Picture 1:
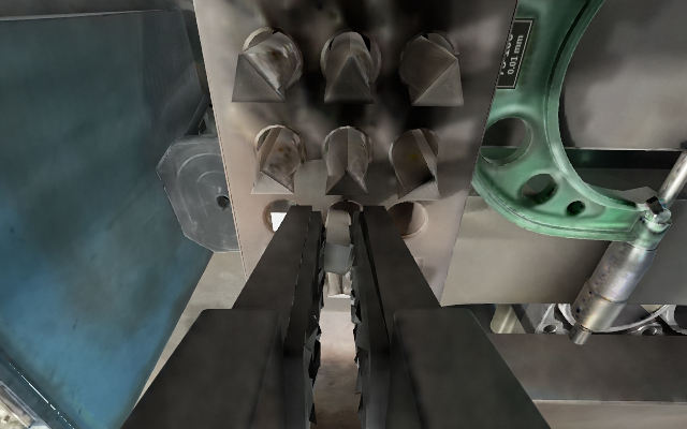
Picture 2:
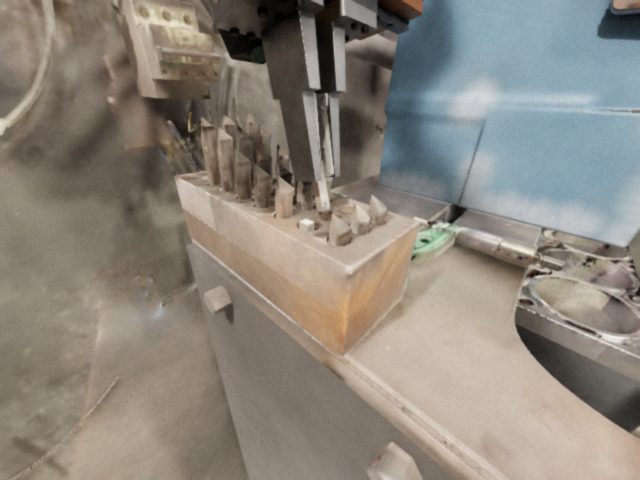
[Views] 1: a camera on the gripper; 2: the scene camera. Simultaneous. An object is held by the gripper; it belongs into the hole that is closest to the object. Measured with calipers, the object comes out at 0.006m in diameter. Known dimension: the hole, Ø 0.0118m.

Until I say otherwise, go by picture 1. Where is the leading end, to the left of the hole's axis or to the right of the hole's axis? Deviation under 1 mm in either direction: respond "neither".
left
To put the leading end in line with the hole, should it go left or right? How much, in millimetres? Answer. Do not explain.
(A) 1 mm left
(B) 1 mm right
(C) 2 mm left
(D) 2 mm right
D
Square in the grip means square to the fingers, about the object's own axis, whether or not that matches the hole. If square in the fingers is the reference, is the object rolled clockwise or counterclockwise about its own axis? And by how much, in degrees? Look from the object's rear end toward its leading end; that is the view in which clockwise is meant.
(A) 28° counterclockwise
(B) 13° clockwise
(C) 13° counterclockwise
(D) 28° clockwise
B
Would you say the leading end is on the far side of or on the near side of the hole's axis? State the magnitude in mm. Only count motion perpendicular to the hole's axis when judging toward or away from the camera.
2 mm to the near side
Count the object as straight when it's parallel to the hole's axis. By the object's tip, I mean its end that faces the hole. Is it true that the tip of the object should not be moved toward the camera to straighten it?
No
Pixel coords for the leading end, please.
(337, 220)
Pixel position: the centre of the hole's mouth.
(345, 219)
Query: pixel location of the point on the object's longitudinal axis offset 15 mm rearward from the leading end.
(337, 239)
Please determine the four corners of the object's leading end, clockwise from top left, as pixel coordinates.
(329, 207), (351, 212), (345, 232), (324, 227)
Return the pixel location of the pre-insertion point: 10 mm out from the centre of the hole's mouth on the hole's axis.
(345, 241)
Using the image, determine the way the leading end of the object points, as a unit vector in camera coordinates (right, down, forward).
[-0.02, -0.27, 0.96]
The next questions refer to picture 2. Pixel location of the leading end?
(324, 210)
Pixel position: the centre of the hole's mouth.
(329, 216)
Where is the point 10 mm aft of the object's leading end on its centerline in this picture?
(321, 192)
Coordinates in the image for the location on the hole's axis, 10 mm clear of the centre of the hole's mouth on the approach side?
(330, 199)
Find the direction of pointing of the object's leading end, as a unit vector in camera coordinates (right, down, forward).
[0.18, 0.94, 0.28]
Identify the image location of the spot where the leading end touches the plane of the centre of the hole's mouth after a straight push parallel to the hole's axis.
(324, 216)
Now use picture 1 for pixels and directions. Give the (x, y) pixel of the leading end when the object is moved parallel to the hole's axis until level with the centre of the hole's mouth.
(337, 213)
